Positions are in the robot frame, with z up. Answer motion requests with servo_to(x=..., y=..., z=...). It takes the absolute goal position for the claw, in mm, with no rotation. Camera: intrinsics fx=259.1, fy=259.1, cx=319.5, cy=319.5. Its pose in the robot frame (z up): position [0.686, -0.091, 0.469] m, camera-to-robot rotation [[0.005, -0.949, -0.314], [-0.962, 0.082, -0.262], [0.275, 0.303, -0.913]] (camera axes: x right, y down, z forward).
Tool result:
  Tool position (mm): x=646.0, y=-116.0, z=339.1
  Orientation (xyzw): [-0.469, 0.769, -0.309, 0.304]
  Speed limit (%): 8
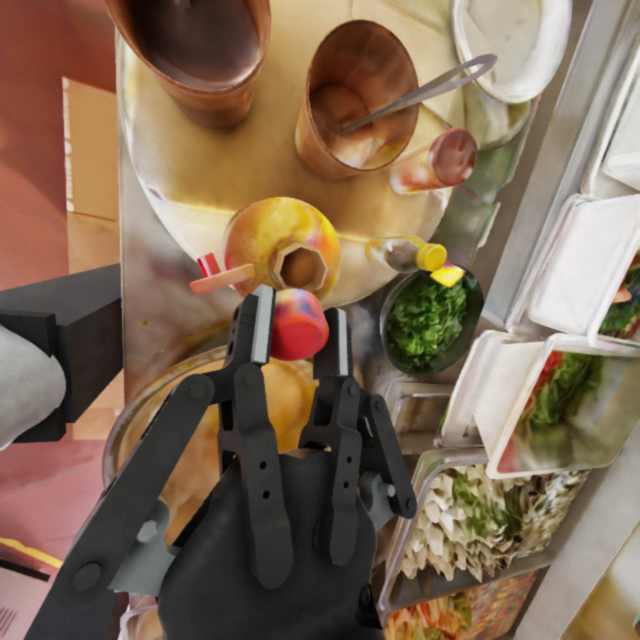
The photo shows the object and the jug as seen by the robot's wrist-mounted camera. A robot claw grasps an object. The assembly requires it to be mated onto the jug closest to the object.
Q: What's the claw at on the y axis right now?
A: -116.0 mm
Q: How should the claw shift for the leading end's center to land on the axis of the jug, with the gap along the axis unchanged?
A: servo_to(x=667.7, y=-126.2, z=339.1)
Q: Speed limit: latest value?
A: 8%
